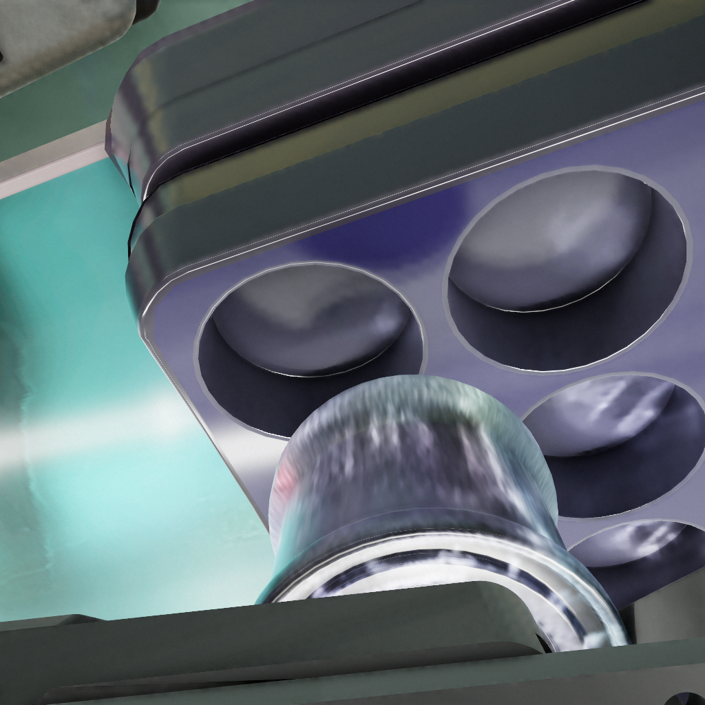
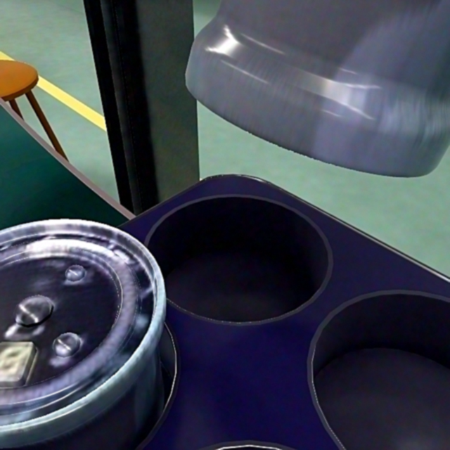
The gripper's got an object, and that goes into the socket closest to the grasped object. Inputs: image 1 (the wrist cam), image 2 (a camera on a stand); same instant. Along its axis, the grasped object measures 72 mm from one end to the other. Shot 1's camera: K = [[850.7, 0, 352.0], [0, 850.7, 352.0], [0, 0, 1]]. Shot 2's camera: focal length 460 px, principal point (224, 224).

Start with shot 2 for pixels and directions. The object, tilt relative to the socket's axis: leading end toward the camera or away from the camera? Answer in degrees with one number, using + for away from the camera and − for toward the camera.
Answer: -12
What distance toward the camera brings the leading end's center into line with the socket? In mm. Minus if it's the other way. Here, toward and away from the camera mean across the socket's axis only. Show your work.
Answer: Shot 2: leading end at (309, 117), socket at (236, 250)
Shot 1: leading end at (410, 501), socket at (310, 358)
Let g be the gap along the axis, d the offset away from shot 2's camera, and s the offset to the right in shot 2
s ≈ 20.3 mm
In shot 2 it looks 37.0 mm out along the axis: 0.73 g + 0.69 d - 0.05 s = 37.0
In shot 1 it looks 36.2 mm out along the axis: 0.62 g - 0.38 d - 0.69 s = 36.2
Solving: g = 69.6 mm, d = -18.6 mm
Answer: -18.6
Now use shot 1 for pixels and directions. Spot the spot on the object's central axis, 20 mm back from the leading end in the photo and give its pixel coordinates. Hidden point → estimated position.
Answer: (415, 544)
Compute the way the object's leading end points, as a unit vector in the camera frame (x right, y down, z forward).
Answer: [0.01, -0.33, 0.94]
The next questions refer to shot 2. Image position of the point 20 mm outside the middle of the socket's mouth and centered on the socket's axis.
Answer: (237, 211)
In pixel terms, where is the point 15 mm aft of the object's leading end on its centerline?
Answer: (330, 62)
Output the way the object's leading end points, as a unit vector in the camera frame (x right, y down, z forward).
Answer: [-0.28, 0.83, 0.49]
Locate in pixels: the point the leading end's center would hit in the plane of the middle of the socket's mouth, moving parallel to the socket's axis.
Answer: (286, 288)
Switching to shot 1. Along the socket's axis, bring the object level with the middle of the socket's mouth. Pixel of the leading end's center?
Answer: (392, 337)
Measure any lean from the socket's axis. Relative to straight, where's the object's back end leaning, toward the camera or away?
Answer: It's leaning toward the camera.
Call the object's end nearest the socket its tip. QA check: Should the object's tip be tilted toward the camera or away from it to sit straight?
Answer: The tip should be tilted 19° toward the camera.
